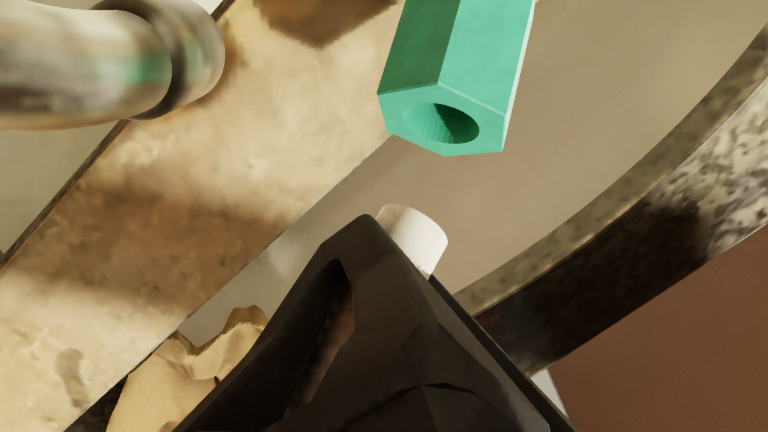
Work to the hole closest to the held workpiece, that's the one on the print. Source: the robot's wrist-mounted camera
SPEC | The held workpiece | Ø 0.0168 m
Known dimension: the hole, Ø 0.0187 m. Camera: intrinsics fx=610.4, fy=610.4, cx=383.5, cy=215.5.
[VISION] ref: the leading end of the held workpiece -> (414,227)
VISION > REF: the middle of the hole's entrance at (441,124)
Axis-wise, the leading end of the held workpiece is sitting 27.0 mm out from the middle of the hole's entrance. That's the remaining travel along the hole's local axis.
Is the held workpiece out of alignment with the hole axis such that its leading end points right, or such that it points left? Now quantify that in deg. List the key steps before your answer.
Leading end at (414,227)
20 mm back along its center line: (370,301)
If it were straight, that would be at (391,312)
The difference has a component of 22.4 px left
At about 4.66 px/mm, that's 22.4 / 4.66 = 4.8 mm
Its tail end leans asin(4.8 / 20) = 14° that way, so its leading end points right
=> right, 14 degrees

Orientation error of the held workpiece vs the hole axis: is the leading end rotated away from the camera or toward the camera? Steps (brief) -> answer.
If it were straight, the held workpiece would be seen about 72° from end-on
It's seen about 66° from end-on
Its tail end leans 72 - 66 = 6° toward the camera, so its leading end points away from the camera
=> away
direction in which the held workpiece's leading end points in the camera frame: [0.48, -0.78, 0.40]
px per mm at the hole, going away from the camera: 2.0
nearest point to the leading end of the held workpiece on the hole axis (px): (413,227)
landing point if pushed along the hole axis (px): (441,124)
